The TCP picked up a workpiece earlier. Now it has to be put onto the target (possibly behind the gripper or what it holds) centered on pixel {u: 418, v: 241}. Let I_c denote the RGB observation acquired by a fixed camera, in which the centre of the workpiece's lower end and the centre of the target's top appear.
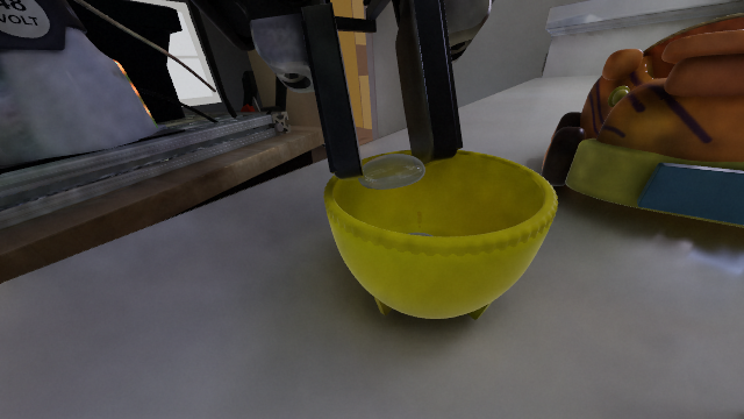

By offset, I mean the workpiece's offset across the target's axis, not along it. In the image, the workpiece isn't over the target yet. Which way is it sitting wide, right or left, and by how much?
Left, 8 mm
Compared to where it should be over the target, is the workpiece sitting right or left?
left
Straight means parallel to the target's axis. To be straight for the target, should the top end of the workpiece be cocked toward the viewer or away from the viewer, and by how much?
Toward the viewer, 10°
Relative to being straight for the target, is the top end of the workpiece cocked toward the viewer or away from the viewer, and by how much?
Away from the viewer, 10°
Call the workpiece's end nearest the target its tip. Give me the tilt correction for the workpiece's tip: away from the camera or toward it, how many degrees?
Away from the camera, 10°
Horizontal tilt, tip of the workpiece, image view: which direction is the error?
Right
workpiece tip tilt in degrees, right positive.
6
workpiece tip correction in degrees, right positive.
-6
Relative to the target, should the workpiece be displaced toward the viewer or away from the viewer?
Away from the viewer
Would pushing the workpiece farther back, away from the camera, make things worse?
No
